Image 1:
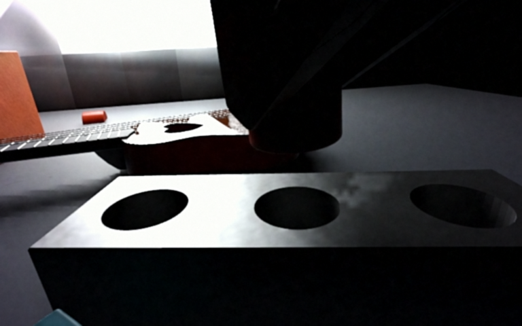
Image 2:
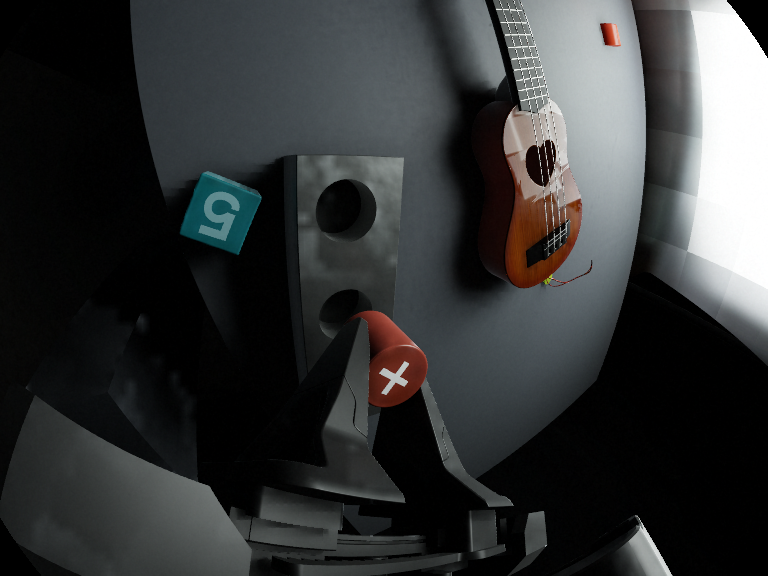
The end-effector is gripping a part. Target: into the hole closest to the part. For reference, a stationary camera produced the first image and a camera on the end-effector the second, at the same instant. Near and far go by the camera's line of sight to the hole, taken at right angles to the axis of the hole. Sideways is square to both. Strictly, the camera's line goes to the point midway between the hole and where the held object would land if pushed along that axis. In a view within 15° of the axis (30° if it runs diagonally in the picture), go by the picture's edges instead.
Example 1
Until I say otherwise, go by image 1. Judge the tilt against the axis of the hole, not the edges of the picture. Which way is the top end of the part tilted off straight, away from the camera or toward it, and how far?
Toward the camera, 1.9 degrees

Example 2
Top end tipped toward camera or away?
toward

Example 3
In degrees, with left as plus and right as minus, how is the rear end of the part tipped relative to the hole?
+3.9°
